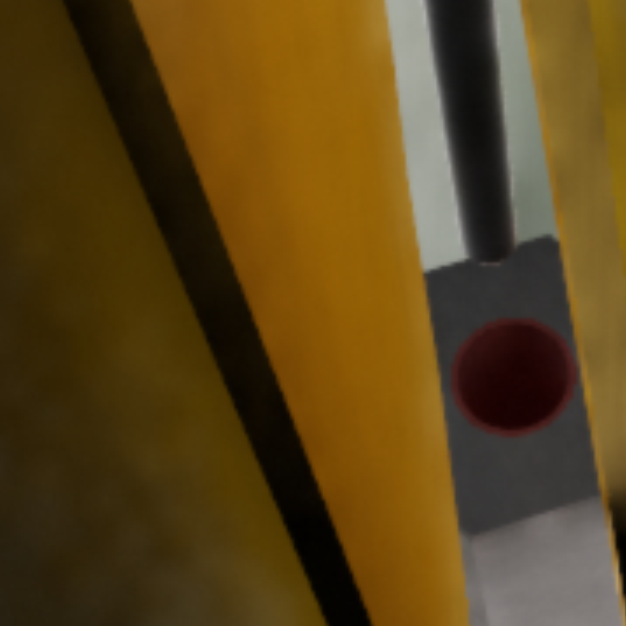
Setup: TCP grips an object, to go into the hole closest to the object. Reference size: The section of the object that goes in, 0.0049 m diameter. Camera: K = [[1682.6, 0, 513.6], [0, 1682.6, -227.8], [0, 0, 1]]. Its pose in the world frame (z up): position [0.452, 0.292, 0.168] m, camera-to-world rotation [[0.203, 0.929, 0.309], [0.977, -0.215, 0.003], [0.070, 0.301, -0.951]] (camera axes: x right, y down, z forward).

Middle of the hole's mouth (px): (513, 375)
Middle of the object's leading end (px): (490, 249)
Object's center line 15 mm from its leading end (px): (474, 121)
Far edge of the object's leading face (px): (486, 226)
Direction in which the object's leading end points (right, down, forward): [0.07, 0.79, 0.61]
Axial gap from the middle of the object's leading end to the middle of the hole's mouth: 10.2 mm
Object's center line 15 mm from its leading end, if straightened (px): (472, 135)
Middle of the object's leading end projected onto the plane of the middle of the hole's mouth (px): (500, 317)
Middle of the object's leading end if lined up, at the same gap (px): (502, 308)
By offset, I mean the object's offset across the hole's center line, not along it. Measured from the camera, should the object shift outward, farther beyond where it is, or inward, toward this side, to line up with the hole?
Inward
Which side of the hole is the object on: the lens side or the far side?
the far side
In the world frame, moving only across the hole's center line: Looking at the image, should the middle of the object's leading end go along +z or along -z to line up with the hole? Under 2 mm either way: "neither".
+z
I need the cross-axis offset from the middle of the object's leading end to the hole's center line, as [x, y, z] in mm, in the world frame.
[2.2, 0.2, 4.6]
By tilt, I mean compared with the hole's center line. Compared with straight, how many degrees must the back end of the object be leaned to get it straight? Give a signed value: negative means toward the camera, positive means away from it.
-5°
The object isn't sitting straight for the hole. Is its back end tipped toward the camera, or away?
Away
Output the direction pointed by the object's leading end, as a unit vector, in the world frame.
[0.93, -0.10, -0.34]
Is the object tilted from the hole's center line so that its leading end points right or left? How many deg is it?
Left, 1°
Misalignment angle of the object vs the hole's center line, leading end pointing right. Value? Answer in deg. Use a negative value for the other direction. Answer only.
-1
